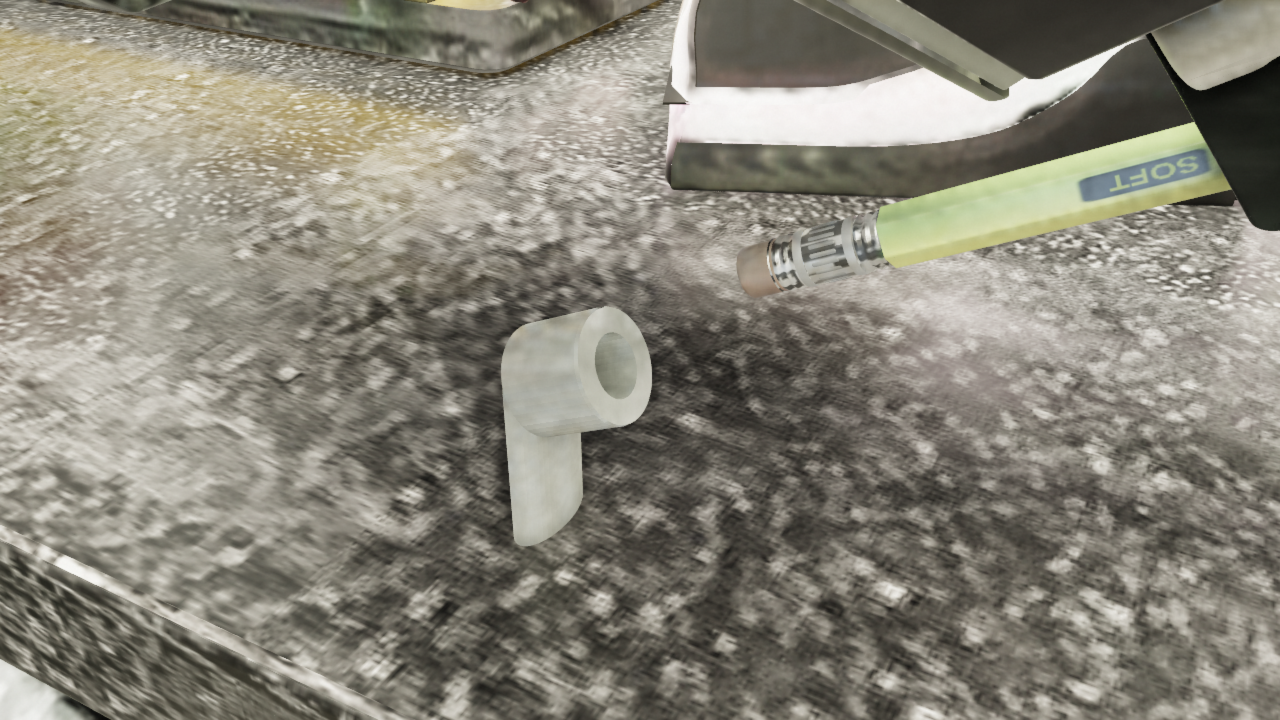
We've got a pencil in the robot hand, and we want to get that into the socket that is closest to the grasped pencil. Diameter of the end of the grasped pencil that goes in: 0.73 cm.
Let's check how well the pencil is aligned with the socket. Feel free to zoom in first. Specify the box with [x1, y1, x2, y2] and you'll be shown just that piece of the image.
[510, 70, 1000, 560]
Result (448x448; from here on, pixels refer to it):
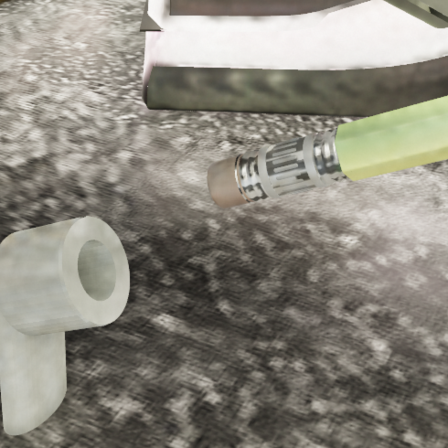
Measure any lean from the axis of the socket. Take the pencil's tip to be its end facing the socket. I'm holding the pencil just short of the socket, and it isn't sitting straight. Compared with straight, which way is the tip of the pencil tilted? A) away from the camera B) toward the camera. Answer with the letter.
B
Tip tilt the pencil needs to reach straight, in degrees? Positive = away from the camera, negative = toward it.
+3°
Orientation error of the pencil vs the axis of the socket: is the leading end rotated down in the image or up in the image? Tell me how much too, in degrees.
1° down
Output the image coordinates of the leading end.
[217, 186]
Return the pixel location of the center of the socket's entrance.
[97, 270]
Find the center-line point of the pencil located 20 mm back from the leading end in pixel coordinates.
[350, 152]
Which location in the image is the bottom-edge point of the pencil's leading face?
[222, 209]
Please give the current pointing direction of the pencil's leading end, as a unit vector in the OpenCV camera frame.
[-0.82, 0.18, 0.55]
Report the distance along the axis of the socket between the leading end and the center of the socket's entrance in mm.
23.9 mm
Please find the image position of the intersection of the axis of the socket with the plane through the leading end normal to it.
[228, 245]
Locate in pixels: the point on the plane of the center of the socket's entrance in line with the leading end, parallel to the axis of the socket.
[86, 216]
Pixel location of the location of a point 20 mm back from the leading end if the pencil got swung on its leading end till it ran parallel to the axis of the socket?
[348, 155]
